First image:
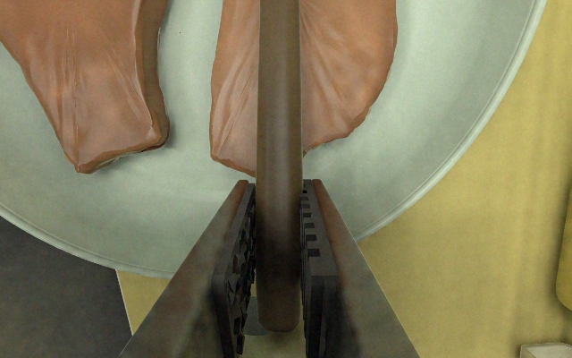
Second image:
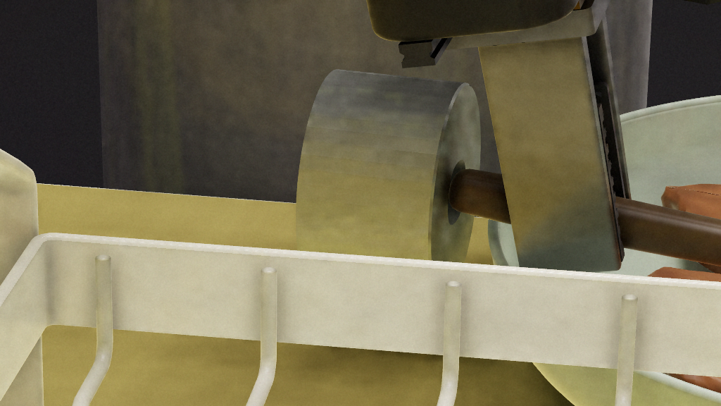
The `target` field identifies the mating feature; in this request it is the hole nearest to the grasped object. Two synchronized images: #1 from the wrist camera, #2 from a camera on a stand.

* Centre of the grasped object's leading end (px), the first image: (279, 325)
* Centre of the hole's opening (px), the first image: (253, 314)
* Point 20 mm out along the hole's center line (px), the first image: (253, 257)
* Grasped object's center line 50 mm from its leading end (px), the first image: (279, 159)
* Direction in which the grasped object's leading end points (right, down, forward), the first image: [0.00, 1.00, 0.10]
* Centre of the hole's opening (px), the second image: (456, 192)
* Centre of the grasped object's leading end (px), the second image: (451, 187)
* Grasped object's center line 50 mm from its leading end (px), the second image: (658, 228)
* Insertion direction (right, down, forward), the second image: [-0.96, -0.11, 0.24]
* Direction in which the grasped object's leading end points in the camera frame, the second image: [-0.96, -0.19, 0.19]
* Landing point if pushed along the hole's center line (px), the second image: (449, 187)
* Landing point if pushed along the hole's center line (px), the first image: (279, 326)

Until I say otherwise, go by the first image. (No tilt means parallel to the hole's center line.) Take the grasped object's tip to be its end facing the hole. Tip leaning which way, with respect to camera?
Toward the camera.

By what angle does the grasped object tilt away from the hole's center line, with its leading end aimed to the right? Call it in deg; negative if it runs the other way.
0

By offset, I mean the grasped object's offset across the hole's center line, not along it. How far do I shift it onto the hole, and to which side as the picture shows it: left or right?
8 mm to the left

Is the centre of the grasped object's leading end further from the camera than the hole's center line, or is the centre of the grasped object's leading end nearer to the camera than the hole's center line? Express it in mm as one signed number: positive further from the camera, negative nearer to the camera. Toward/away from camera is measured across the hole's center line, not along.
-5

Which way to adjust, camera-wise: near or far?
Far.

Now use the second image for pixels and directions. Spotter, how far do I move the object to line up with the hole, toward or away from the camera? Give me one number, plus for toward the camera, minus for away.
-10 mm

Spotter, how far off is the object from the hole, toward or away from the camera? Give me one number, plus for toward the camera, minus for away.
+10 mm
